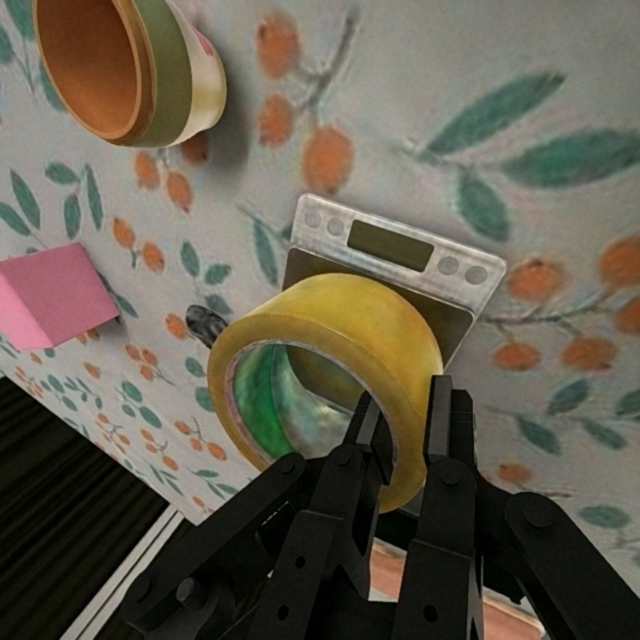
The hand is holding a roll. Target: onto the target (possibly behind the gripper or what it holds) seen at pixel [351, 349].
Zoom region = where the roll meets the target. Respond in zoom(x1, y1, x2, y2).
zoom(150, 210, 490, 550)
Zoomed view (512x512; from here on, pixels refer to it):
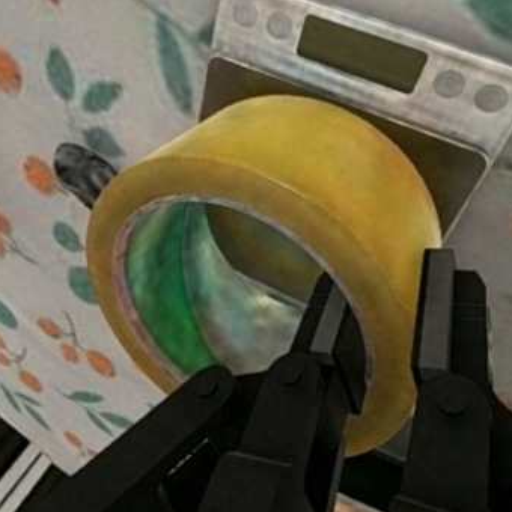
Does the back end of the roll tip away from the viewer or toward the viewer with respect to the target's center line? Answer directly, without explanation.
Toward
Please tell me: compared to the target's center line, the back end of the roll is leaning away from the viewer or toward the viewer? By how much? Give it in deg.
2° toward
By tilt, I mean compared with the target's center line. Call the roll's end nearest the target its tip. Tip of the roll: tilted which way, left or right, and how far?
4° to the right
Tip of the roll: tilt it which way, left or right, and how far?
4° to the left
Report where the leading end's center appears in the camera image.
(294, 227)
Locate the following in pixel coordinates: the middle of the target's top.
(303, 209)
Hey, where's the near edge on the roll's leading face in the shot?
(355, 114)
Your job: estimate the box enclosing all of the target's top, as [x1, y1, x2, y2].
[177, 49, 498, 341]
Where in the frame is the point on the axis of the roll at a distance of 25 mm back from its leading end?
(266, 266)
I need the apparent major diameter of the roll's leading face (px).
281
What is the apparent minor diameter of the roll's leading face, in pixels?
220
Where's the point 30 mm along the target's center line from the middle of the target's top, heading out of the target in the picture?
(276, 258)
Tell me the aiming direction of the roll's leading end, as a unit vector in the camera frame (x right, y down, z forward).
[0.42, -0.40, 0.81]
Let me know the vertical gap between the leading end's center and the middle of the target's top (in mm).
11.3
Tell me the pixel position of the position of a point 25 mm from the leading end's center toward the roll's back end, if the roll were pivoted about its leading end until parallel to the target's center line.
(270, 271)
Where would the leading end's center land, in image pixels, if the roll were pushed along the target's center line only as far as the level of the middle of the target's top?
(303, 211)
